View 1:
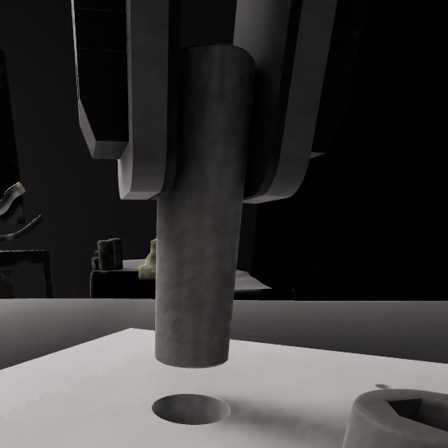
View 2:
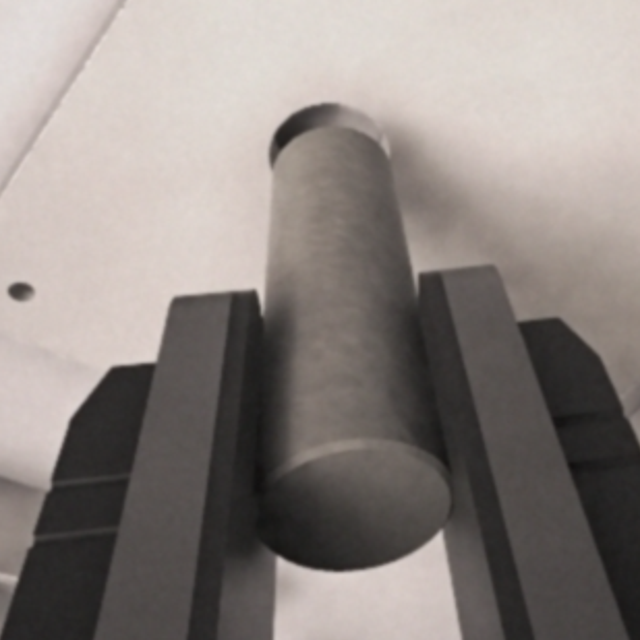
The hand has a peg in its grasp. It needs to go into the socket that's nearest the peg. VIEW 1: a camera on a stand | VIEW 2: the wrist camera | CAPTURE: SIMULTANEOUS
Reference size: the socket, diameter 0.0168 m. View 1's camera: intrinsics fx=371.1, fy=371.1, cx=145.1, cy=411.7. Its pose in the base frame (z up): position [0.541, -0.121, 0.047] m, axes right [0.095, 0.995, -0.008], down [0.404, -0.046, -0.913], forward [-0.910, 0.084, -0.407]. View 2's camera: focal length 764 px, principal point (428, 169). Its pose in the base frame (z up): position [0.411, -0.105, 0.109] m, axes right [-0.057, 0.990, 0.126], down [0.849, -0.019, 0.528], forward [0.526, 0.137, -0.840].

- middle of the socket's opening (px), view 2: (330, 157)
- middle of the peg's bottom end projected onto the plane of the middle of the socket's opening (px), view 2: (331, 139)
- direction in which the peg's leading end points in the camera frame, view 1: [0.00, 0.92, 0.39]
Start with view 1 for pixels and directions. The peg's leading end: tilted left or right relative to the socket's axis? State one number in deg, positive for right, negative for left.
-1
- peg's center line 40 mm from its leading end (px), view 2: (349, 419)
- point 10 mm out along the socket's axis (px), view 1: (192, 363)
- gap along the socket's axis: 10 mm
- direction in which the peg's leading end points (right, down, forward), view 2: [-0.14, -0.51, 0.85]
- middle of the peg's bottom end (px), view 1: (190, 358)
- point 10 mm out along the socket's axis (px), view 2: (331, 195)
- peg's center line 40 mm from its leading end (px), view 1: (202, 133)
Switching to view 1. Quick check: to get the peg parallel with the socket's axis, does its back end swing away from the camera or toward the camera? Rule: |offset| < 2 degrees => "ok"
ok
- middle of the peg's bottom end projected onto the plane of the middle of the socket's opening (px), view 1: (189, 402)
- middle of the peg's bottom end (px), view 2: (332, 177)
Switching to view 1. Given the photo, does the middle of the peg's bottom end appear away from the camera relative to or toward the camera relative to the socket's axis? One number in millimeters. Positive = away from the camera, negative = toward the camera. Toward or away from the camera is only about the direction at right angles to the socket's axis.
3
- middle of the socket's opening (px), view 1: (190, 407)
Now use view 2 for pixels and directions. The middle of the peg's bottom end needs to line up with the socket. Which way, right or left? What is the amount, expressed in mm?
0 mm
